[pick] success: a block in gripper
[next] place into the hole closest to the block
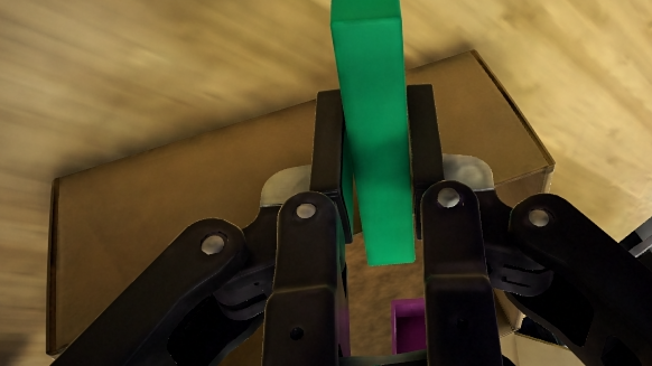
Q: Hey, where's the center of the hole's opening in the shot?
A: (413, 335)
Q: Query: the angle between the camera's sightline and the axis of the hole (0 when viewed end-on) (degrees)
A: 23°
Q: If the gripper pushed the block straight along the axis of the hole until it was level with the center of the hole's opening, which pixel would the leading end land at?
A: (400, 333)
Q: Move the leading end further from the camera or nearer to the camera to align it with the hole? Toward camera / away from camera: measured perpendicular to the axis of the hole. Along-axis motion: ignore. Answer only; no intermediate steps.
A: nearer
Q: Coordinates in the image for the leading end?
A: (389, 228)
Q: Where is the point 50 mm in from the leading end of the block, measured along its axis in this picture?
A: (378, 117)
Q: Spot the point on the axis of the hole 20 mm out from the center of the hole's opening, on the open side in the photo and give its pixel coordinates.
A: (411, 315)
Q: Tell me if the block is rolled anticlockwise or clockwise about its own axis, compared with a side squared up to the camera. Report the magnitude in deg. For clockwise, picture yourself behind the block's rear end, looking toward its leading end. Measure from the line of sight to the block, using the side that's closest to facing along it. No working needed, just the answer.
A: clockwise, 2°
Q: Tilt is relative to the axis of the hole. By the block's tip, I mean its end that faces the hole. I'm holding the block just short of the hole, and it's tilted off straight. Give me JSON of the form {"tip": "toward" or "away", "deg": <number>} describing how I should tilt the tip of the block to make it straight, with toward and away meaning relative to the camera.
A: {"tip": "away", "deg": 3}
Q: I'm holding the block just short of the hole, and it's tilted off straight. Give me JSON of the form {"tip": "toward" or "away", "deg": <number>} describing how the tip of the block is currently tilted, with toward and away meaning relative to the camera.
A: {"tip": "toward", "deg": 3}
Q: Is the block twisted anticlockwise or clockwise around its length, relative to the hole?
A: anticlockwise
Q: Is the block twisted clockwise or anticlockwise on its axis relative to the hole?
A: anticlockwise
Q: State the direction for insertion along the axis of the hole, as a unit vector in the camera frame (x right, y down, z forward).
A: [0.02, 0.68, 0.73]
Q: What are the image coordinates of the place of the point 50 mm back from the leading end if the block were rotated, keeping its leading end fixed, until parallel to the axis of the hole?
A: (378, 124)
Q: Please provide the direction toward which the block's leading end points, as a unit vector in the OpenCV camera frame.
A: [0.03, 0.72, 0.69]
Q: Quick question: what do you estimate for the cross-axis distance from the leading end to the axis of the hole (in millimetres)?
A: 5.5 mm
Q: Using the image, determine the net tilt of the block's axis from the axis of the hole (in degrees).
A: 3°
